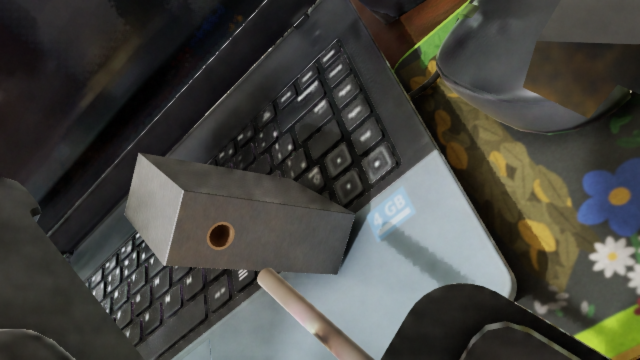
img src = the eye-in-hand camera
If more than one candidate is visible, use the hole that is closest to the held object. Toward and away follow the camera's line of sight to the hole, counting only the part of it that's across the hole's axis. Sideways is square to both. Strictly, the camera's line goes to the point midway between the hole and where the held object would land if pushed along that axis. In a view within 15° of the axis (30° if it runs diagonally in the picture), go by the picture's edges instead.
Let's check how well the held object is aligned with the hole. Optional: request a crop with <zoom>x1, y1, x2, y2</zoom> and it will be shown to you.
<zoom>190, 220, 330, 360</zoom>
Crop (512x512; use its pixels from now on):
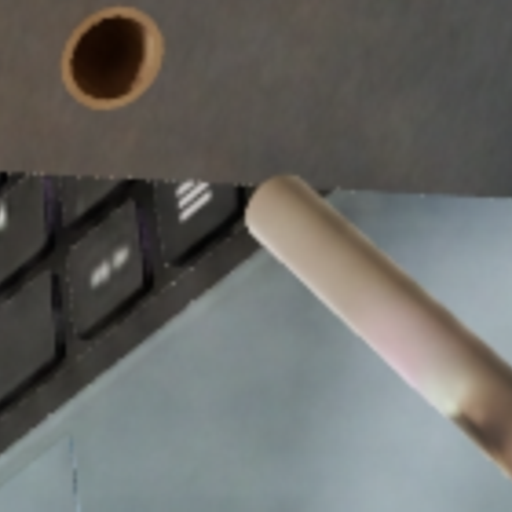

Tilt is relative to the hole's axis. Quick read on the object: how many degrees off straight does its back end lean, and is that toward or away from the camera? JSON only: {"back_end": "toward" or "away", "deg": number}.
{"back_end": "away", "deg": 7.4}

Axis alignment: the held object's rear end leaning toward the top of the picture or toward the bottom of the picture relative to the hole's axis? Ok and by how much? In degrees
down, 0.4°

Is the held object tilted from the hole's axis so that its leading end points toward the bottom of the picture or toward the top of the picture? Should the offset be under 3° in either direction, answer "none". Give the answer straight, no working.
none

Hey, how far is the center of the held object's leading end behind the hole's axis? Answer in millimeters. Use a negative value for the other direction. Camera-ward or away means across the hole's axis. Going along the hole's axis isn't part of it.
9
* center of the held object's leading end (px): (270, 201)
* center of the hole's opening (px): (112, 58)
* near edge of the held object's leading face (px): (251, 183)
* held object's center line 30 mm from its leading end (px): (465, 379)
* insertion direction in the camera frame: [-0.53, -0.27, 0.80]
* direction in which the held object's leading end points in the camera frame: [-0.59, -0.35, 0.72]
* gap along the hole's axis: 23 mm
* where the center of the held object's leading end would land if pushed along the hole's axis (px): (168, 108)
